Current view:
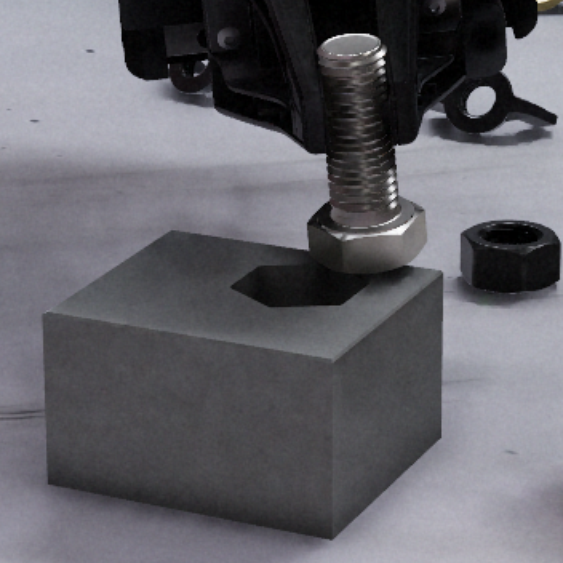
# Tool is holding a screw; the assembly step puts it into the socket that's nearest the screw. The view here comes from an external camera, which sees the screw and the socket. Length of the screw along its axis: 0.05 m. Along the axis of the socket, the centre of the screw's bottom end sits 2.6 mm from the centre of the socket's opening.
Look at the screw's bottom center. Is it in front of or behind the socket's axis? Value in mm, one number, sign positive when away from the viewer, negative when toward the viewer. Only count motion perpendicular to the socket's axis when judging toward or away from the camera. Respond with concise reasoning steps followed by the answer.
Bottom at (368, 252), socket at (299, 285)
Gap along the axis ≈ 2.6 mm
Pushed straight in, it lands at (368, 263)
Its miss has a component of 21.7 px away from the viewer
Scale that way ≈ 1.53 px/mm
Offset = 21.7 / 1.53 = 14.2 mm
So: 14.2
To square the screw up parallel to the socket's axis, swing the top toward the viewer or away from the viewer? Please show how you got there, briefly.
Bottom at (368, 252)
50 mm back along its center line: (351, 45)
If it were straight, that would be at (369, 37)
The difference has a component of 6.1 px toward the viewer
At about 1.23 px/mm, that's 6.1 / 1.23 = 5.0 mm
Its top leans asin(5.0 / 50) = 6° that way, so its bottom points away from the viewer
So: Away
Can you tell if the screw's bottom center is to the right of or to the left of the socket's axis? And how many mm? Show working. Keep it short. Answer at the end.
Bottom at (368, 252), socket at (299, 285)
Gap along the axis ≈ 2.6 mm
Pushed straight in, it lands at (368, 263)
Its miss has a component of 69.4 px to the right
Scale that way ≈ 4.51 px/mm
Offset = 69.4 / 4.51 = 15.4 mm
So: Right, 15.4 mm
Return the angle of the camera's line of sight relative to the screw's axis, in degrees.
65°
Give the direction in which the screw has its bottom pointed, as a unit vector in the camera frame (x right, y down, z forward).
[0.11, 0.91, 0.41]
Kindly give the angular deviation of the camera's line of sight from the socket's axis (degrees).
70°
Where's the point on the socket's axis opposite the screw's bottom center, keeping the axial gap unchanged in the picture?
(299, 274)
